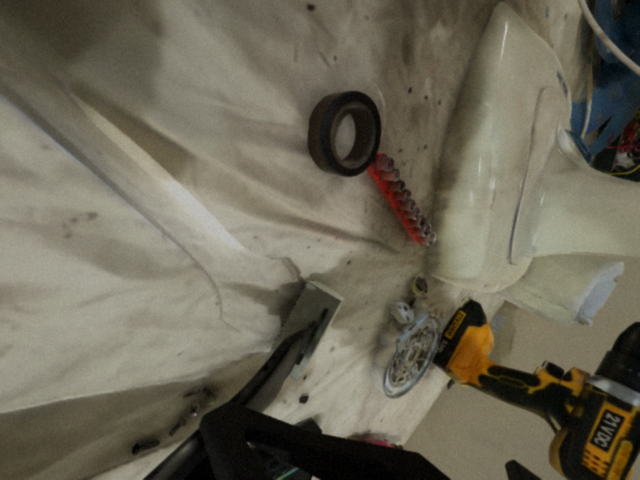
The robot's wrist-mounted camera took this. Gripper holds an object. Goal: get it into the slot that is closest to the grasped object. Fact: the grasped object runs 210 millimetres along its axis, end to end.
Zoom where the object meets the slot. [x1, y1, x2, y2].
[140, 230, 390, 480]
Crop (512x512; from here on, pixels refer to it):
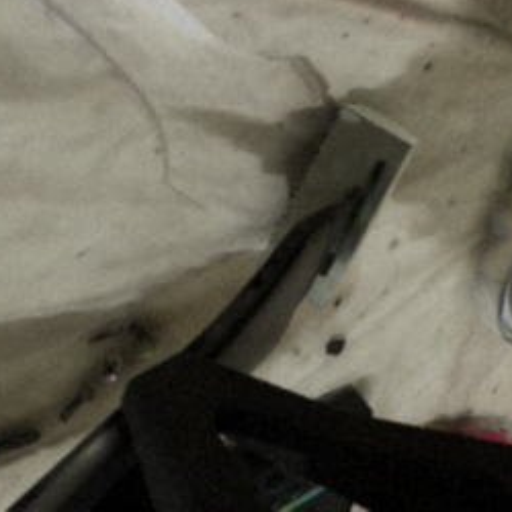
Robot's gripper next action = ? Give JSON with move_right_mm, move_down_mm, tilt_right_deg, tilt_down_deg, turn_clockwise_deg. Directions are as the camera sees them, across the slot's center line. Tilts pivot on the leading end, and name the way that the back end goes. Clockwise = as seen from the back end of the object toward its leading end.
{"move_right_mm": 2.8, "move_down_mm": -4.1, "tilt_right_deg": 8, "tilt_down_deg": -8, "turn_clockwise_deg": 0}
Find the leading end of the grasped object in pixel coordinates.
[334, 237]
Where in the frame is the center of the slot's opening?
[350, 217]
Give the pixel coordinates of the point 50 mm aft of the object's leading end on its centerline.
[255, 312]
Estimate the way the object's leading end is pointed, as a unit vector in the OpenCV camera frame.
[0.33, -0.02, 0.94]
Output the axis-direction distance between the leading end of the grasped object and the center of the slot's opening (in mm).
11.4 mm
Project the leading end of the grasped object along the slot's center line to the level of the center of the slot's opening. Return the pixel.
[342, 229]
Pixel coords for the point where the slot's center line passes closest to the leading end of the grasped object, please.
[342, 224]
